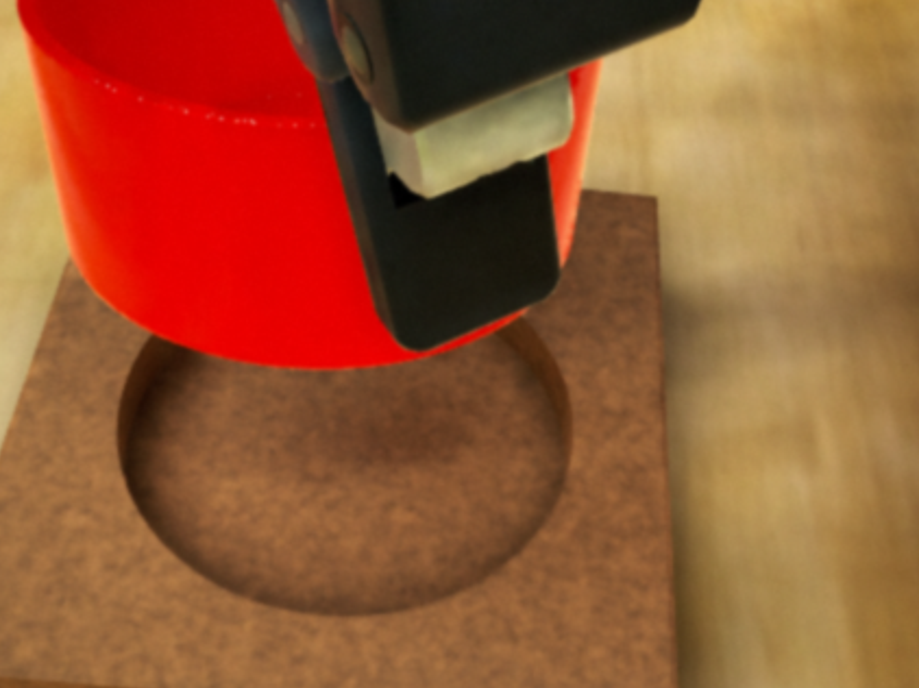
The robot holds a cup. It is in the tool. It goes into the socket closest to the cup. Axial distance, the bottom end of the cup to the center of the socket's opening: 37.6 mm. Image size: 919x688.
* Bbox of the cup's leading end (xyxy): [70, 102, 568, 376]
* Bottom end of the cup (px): (325, 219)
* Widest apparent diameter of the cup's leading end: 499 px
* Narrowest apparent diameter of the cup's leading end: 273 px
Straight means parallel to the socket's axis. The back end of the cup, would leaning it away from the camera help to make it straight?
No
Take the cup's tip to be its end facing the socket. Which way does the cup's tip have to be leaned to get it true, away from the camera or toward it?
Away
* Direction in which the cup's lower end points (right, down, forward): [-0.08, 0.76, 0.64]
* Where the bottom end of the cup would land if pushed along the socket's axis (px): (326, 379)
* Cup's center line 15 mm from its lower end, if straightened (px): (324, 140)
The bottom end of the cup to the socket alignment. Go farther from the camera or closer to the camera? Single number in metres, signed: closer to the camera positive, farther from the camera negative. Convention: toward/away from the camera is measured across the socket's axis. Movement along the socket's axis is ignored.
0.007
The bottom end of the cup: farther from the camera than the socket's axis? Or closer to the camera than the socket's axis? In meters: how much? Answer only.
Farther, 0.007 m
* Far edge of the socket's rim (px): (348, 248)
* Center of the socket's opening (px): (349, 412)
